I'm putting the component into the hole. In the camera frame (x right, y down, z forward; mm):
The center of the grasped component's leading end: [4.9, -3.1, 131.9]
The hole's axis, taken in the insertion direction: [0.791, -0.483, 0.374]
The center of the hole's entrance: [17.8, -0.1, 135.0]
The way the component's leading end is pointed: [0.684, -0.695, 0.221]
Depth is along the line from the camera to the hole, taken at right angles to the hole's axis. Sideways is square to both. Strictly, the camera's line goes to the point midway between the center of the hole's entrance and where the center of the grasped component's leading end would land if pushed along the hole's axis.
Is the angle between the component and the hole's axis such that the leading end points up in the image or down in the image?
Up
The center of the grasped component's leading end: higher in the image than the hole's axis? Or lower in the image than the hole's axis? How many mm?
Higher, 9 mm
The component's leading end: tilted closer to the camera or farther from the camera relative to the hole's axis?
Closer
